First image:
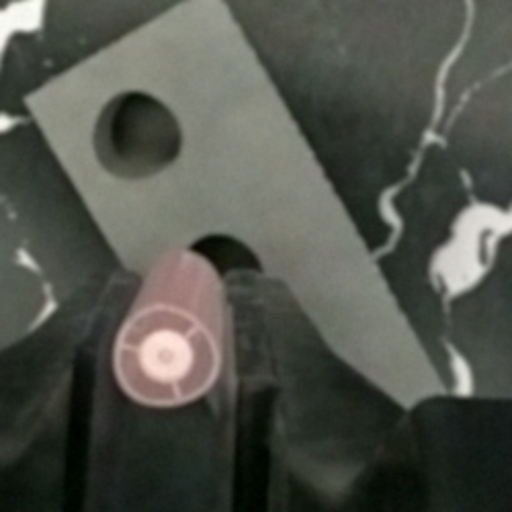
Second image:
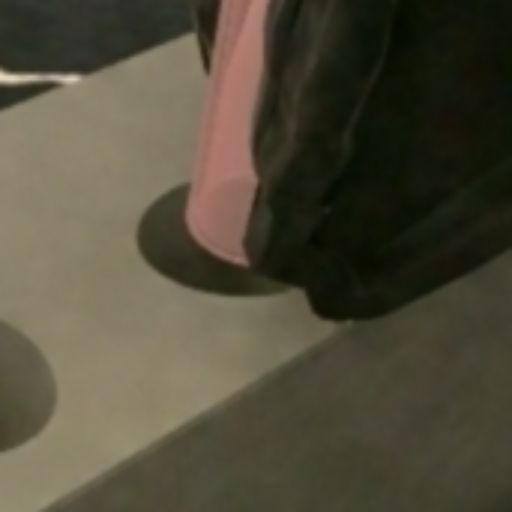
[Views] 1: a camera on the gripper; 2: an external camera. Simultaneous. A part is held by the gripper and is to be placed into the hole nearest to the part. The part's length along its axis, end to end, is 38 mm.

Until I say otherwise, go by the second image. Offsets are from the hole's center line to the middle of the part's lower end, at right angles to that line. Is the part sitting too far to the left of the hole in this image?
No
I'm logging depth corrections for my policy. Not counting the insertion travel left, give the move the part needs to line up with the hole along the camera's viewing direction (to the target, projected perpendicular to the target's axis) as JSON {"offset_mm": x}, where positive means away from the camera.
{"offset_mm": 5.2}
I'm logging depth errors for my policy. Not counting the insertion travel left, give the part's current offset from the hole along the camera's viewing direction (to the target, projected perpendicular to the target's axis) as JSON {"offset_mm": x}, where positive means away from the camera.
{"offset_mm": -5.2}
